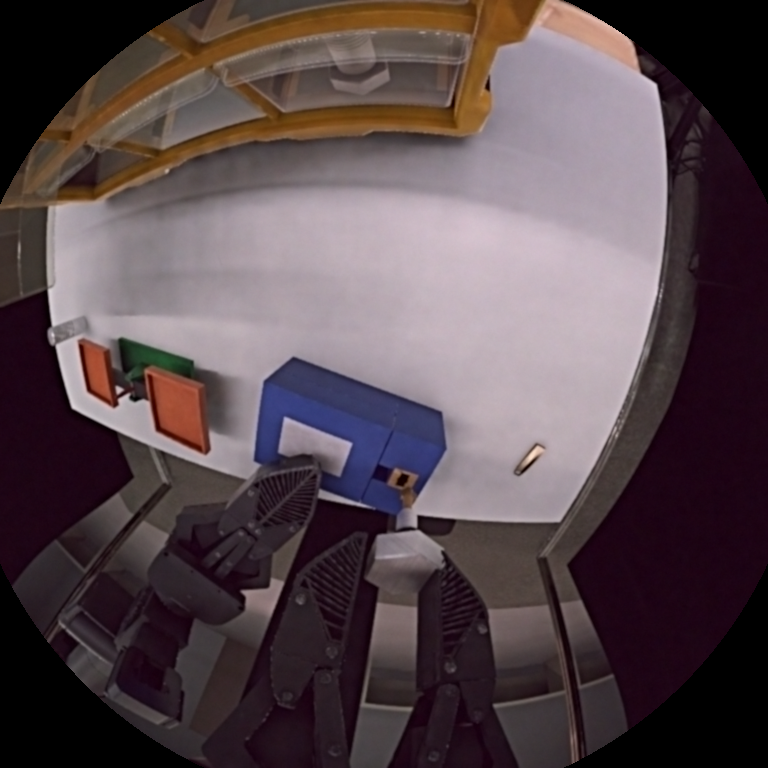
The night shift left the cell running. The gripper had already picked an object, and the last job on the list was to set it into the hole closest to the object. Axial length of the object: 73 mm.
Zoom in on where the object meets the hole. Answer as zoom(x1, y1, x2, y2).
zoom(370, 420, 480, 530)
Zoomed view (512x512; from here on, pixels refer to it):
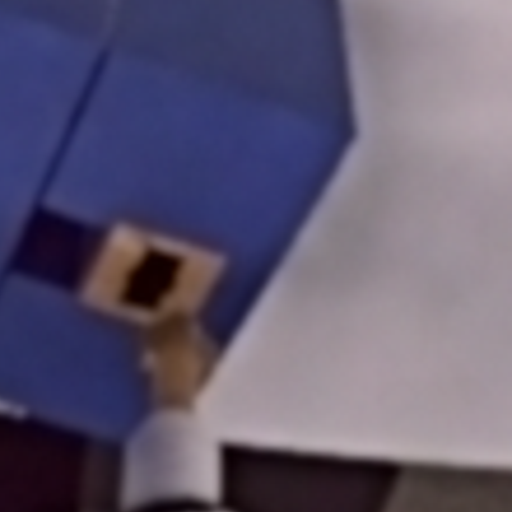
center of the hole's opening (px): x=151, y=282
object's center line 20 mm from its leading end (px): x=174, y=408

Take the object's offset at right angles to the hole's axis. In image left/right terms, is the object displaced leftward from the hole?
No

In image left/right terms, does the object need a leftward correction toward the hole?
Yes

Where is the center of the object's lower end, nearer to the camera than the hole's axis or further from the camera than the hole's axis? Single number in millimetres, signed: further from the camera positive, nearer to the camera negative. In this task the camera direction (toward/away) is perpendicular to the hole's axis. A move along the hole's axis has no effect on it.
-3.8

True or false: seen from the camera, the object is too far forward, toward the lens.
True
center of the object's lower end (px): x=178, y=316
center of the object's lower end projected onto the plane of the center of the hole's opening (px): x=181, y=266
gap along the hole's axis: 11.4 mm

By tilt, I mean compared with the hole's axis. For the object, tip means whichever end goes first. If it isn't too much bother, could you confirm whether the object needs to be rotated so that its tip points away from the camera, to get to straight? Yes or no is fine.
No

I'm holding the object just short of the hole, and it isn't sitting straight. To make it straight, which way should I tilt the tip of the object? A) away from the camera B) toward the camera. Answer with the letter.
B
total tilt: 5°
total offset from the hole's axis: 5.8 mm
